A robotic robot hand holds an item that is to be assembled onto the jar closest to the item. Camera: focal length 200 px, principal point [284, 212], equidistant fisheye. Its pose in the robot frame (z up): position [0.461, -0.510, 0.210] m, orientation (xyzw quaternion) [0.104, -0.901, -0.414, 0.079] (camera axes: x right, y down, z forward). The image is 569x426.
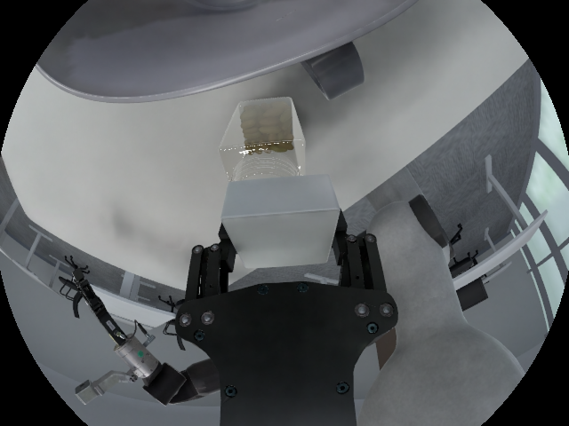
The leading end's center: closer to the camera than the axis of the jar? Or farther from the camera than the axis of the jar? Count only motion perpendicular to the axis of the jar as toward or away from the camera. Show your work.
Leading end at [281, 211], jar at [265, 200]
Gap along the axis ≈ 3.2 mm
Pushed straight on, it lands at [281, 207]
Its miss has a component of 7.1 px farther from the camera
Scale that way ≈ 1.06 px/mm
Offset = 7.1 / 1.06 = 6.7 mm
So: farther

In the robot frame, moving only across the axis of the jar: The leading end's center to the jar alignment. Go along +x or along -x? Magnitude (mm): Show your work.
Move right ≈ -10.4 mm, along [-0.97, -0.23, 0.00]
Move farther from the camera ≈ -6.6 mm, along [-0.23, 0.97, 0.00]
x: -10.4 × -0.97 + -6.6 × -0.23 = 11.6 mm
So: 11.6 mm +x

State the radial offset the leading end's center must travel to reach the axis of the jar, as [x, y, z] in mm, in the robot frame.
[11.6, -4.1, 0.0]

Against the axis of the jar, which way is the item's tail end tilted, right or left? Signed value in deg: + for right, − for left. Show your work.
Leading end at [281, 211]
20 mm back along its center line: [283, 237]
If it were straight, that would be at [283, 237]
The difference has a component of 0.3 px left
At about 1.72 px/mm, that's 0.3 / 1.72 = 0.2 mm
Its tail end leans asin(0.2 / 20) = 1° that way, so its leading end points right
So: -1

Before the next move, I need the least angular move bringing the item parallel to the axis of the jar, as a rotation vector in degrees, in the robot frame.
[0, 0, 0]

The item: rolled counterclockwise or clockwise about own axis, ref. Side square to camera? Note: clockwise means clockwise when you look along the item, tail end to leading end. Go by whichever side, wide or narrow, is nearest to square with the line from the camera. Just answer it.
counterclockwise

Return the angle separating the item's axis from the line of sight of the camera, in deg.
49

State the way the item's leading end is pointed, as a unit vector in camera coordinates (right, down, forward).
[-0.05, -0.76, 0.65]
